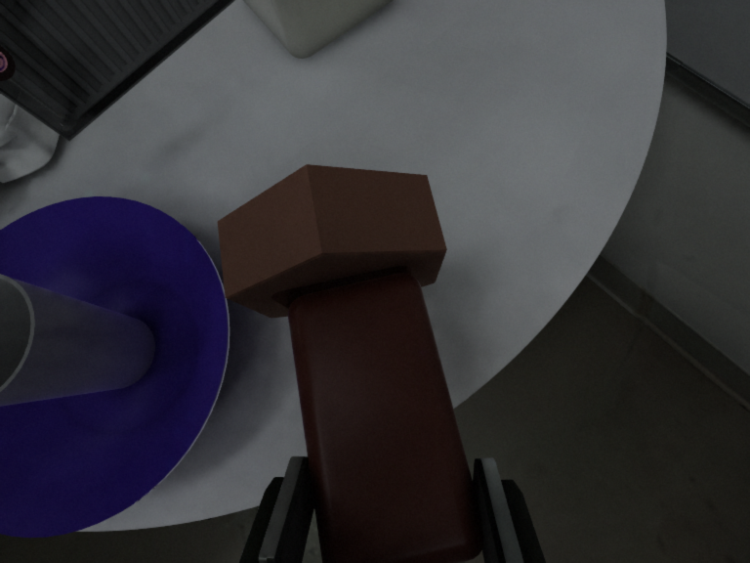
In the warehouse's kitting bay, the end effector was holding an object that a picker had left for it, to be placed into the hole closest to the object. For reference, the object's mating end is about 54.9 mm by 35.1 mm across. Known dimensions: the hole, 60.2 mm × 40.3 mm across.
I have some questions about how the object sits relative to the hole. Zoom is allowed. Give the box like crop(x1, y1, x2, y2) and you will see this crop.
crop(120, 133, 550, 563)
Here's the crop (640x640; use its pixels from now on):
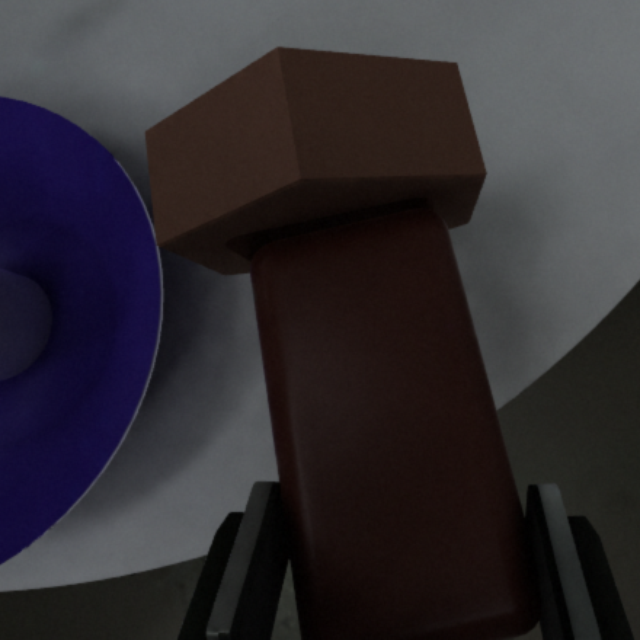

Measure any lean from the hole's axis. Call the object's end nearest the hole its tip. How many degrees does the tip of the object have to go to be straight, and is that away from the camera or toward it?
3°, toward the camera

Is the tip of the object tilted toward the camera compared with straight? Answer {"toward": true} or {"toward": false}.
{"toward": false}

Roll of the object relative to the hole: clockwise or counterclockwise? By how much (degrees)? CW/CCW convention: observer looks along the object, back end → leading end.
Counterclockwise, 1 degree

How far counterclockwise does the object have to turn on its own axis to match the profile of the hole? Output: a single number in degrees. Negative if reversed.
-1

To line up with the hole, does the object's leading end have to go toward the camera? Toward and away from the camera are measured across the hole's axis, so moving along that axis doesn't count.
No
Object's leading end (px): (349, 235)
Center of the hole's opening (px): (335, 233)
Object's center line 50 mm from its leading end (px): (385, 414)
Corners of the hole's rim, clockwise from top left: (214, 240), (434, 192), (431, 228), (257, 265)
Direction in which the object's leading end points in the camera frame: [-0.20, -0.93, 0.31]
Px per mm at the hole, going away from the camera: 0.8
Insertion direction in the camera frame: [-0.20, -0.95, 0.25]
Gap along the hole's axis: 3.0 mm
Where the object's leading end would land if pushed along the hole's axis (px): (347, 226)
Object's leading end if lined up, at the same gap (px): (337, 243)
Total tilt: 3 degrees
